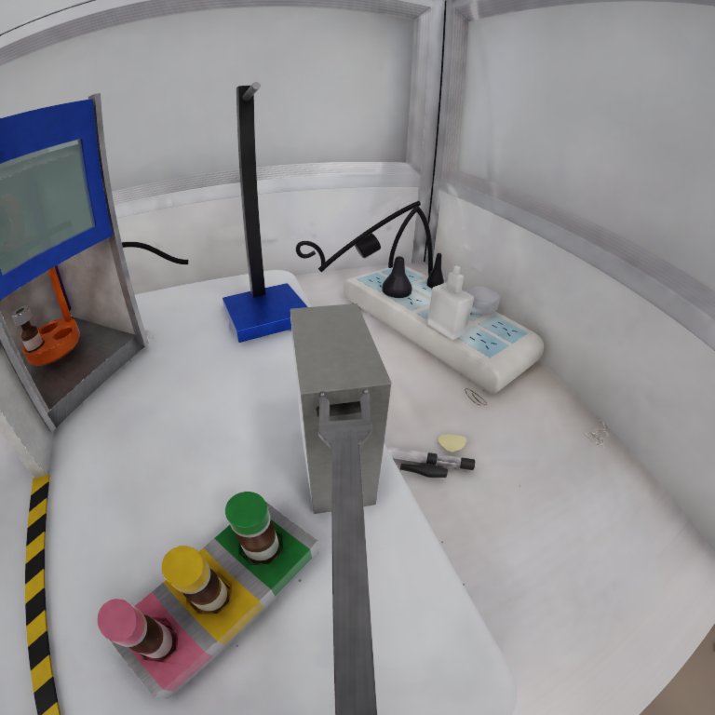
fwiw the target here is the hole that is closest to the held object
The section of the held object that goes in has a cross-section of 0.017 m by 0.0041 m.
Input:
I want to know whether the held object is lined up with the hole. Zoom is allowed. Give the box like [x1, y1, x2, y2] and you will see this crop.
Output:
[230, 290, 500, 560]
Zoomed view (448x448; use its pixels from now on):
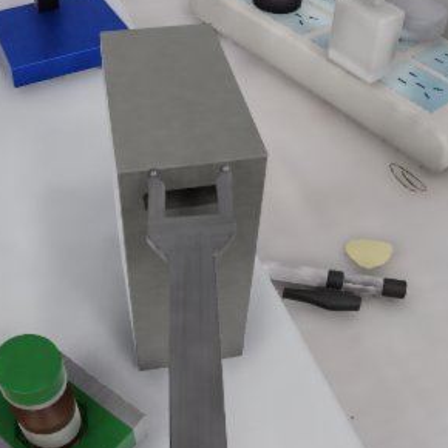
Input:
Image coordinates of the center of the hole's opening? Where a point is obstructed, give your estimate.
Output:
[185, 198]
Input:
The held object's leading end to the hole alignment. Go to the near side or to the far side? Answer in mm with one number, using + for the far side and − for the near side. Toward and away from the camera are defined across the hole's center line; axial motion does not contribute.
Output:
10
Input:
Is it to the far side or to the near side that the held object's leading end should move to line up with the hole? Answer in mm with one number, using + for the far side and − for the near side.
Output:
10
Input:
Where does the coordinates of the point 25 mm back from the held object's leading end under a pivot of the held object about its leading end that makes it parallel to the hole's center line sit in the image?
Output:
[215, 262]
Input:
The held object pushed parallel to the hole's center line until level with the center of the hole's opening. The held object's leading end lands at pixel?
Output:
[187, 160]
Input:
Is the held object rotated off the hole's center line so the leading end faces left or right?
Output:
right
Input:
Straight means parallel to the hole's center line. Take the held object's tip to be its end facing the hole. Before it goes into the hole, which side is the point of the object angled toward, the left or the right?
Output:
It's angled toward the right.
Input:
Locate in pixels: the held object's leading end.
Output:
[189, 168]
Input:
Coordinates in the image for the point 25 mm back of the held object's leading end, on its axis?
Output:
[192, 264]
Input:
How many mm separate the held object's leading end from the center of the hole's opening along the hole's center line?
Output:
2 mm
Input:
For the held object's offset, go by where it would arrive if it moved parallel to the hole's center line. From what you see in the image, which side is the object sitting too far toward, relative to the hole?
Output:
The right
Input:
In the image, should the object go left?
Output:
Yes
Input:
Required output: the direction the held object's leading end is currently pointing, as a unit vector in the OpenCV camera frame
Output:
[-0.04, -0.60, 0.80]
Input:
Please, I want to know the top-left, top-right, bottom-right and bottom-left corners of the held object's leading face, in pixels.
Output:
[146, 164], [231, 158], [231, 172], [149, 177]
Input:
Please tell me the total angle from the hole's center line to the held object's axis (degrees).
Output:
9.3
